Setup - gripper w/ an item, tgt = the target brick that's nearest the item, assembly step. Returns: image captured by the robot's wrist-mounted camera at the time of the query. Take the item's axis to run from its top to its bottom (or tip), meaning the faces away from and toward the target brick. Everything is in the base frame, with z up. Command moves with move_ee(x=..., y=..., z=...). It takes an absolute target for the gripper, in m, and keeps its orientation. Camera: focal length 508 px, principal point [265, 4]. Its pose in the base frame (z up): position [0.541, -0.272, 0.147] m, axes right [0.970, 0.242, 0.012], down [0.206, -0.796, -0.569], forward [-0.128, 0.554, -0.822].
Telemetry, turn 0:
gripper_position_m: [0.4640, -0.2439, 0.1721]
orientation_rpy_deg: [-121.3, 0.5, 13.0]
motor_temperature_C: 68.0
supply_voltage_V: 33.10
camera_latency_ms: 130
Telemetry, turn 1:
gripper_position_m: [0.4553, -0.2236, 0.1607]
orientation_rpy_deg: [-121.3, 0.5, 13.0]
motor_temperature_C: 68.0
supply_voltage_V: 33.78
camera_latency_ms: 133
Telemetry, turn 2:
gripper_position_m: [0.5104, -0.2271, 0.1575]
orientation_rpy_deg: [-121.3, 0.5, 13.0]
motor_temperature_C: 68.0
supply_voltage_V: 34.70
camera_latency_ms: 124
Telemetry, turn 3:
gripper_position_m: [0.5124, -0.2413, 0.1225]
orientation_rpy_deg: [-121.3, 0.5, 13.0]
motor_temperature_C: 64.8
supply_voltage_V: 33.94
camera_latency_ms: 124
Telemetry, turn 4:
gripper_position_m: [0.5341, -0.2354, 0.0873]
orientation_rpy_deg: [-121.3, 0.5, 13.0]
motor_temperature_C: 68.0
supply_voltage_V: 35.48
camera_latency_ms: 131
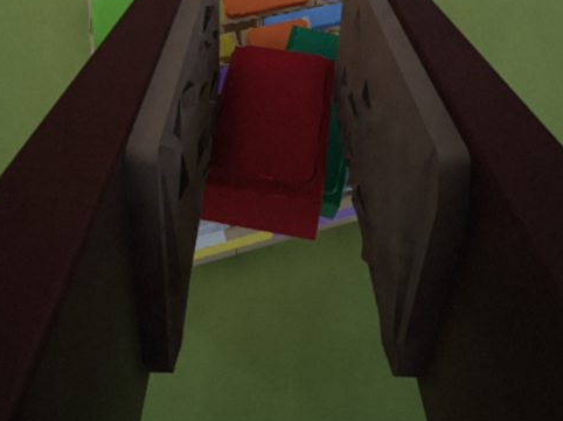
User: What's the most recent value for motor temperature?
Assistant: 68.0 C

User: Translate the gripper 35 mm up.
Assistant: move_ee(x=0.5341, y=-0.2354, z=0.1223)

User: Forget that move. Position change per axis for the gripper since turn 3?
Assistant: [0.0217, 0.0059, -0.0352]
